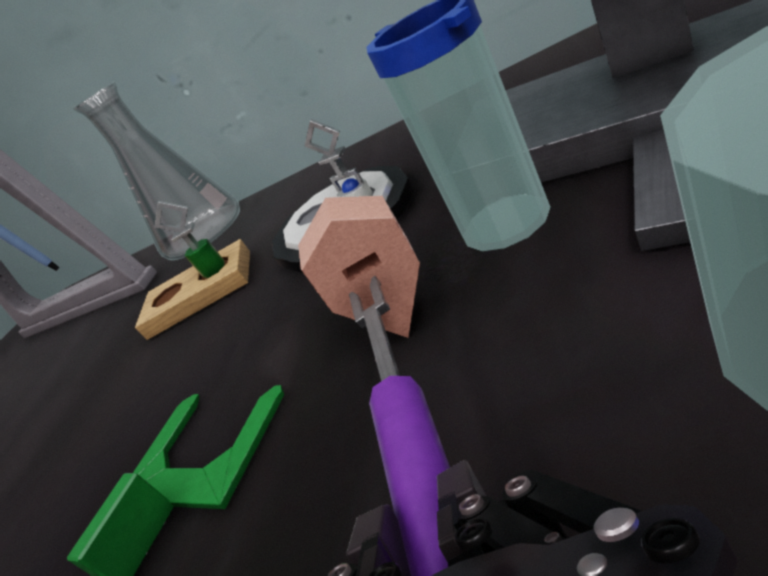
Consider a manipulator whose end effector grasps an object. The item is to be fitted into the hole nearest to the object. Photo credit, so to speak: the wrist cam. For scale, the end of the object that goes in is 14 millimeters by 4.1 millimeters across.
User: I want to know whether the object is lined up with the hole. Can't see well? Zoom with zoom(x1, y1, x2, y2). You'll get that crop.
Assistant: zoom(320, 230, 480, 390)
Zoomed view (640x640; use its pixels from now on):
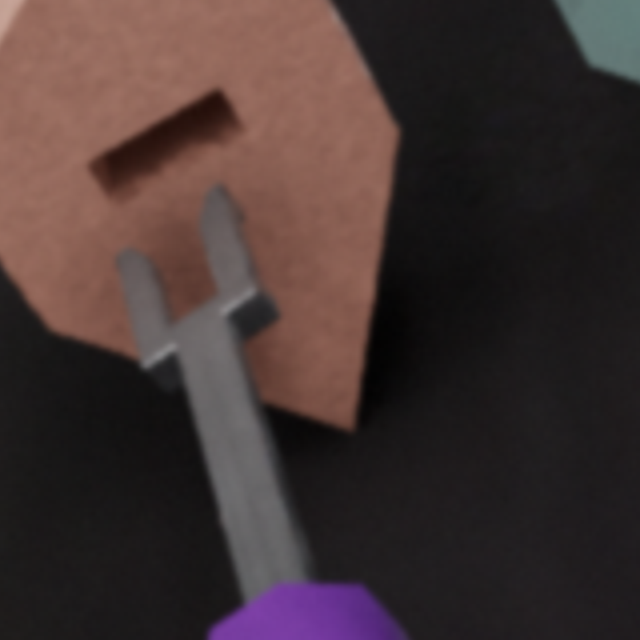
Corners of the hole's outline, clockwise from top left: (85, 163), (219, 87), (248, 132), (115, 208)
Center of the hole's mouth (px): (167, 148)
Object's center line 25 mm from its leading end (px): (215, 359)
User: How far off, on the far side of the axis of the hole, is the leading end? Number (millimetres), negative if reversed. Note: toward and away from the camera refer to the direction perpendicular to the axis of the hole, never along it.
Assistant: 8
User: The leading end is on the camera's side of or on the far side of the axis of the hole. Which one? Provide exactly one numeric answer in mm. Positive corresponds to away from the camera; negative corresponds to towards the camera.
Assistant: 8
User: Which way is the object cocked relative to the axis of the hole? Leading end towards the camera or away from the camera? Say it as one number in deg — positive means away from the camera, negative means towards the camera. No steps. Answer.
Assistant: 0
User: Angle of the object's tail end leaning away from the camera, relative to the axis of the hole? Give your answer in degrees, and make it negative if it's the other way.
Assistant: 0
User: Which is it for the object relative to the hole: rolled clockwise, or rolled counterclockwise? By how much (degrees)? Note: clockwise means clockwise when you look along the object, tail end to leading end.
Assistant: Counterclockwise, 7°
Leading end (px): (177, 230)
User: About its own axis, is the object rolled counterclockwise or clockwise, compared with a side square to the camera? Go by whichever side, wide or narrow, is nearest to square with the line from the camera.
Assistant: Counterclockwise
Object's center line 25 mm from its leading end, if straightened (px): (215, 357)
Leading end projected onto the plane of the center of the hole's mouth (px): (173, 217)
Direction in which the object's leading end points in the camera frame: [-0.18, -0.50, 0.85]
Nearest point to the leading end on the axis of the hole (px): (171, 161)
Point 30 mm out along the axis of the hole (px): (212, 294)
